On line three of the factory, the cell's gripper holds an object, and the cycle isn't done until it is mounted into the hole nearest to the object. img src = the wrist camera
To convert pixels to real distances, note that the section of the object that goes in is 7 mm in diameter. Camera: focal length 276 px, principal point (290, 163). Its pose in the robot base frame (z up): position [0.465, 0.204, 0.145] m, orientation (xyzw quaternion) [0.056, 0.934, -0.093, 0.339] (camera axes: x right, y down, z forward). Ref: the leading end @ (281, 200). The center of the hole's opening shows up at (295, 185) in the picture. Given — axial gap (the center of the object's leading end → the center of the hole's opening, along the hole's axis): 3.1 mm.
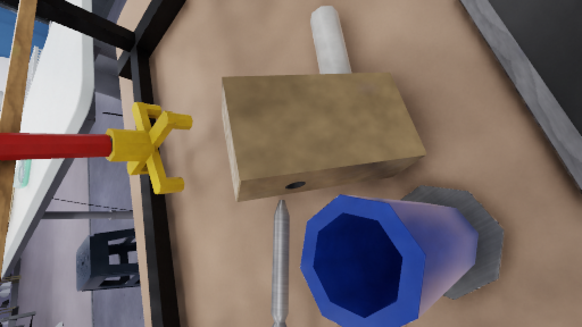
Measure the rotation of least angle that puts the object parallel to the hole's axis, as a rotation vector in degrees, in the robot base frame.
[-7, -2, 12]
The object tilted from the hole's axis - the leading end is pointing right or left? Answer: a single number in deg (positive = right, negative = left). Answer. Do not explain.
14
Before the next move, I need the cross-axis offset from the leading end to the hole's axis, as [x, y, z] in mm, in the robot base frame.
[-9.9, -2.5, 1.2]
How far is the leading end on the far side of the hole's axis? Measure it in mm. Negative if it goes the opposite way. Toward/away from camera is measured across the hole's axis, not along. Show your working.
Leading end at (281, 200), hole at (295, 185)
Gap along the axis ≈ 3.1 mm
Pushed straight in, it lands at (280, 193)
Its miss has a component of 4.5 px farther from the camera
Scale that way ≈ 0.62 px/mm
Offset = 4.5 / 0.62 = 7.3 mm
Answer: 7.3
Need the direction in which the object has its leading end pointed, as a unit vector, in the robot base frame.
[0.03, -0.99, -0.12]
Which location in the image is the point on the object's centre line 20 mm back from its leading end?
(281, 246)
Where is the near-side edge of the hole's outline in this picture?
(295, 182)
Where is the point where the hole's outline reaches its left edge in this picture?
(286, 187)
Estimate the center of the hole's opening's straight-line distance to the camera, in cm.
11.8 cm
